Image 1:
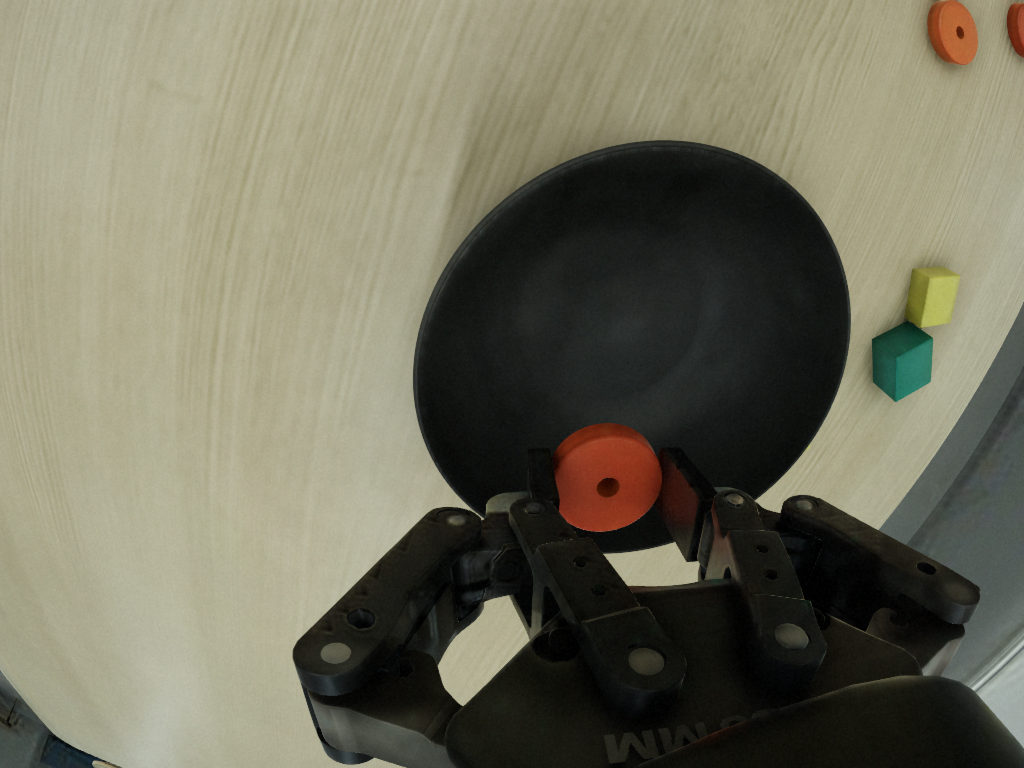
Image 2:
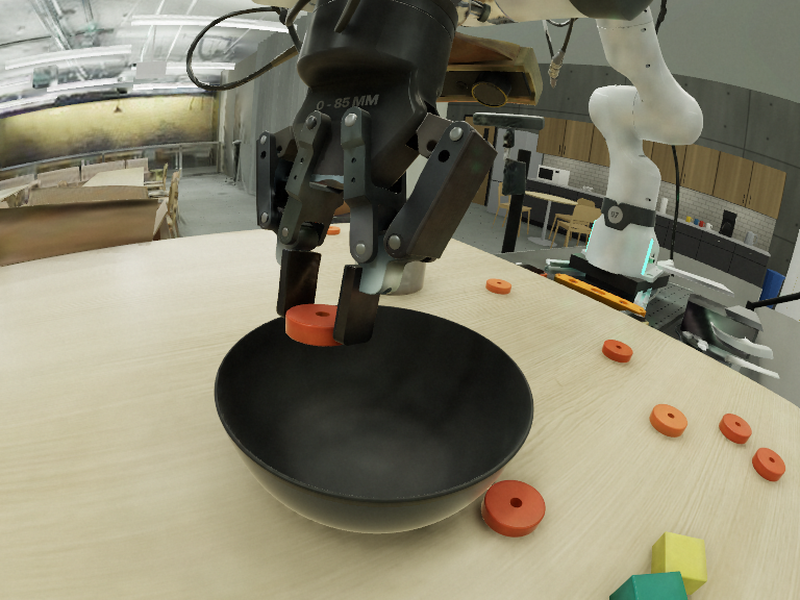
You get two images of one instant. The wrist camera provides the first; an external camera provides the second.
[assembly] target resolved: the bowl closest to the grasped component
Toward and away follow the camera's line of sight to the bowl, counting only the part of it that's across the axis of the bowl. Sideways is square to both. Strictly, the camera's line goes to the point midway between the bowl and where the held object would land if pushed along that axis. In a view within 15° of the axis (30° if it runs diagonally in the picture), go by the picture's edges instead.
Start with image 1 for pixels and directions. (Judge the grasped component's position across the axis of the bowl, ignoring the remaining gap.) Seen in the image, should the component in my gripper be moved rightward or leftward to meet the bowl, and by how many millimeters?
Rightward, 29.5 mm

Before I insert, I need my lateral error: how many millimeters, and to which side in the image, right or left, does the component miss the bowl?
29.5 mm, left

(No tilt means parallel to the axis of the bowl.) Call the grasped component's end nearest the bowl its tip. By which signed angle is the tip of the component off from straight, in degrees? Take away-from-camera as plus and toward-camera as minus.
+8°

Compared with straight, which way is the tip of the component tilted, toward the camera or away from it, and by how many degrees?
Away from the camera, 8°

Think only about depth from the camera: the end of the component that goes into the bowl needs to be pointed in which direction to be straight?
Toward the camera

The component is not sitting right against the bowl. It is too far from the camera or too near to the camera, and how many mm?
Too far from the camera, by 5.2 mm.

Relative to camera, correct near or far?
Near
